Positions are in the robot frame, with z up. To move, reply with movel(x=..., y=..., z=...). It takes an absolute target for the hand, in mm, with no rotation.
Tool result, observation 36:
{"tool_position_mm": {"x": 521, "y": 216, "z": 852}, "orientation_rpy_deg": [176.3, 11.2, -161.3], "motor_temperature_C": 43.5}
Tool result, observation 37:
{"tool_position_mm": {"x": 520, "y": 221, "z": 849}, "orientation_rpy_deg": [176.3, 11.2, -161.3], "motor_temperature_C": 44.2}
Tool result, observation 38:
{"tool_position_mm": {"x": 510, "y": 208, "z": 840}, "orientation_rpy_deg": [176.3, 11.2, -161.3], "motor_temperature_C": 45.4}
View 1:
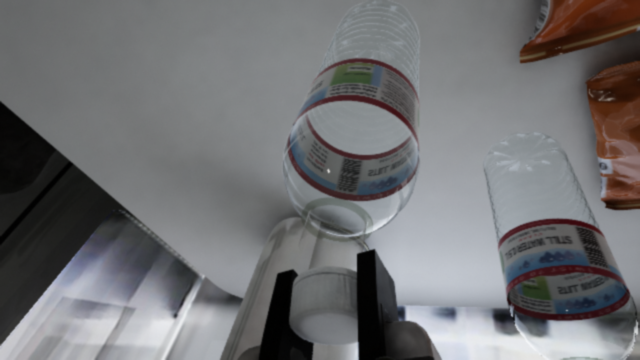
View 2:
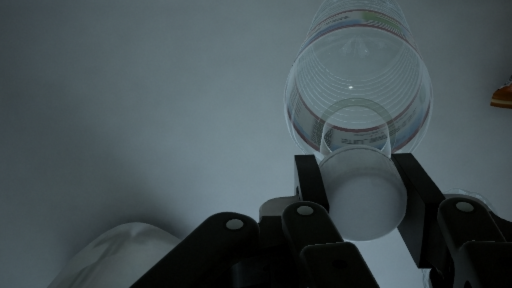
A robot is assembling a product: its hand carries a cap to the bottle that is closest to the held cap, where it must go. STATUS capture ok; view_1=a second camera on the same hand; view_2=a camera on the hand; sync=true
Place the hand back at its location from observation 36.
movel(x=521, y=216, z=852)
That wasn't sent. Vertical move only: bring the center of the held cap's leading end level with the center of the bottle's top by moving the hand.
movel(x=510, y=208, z=815)
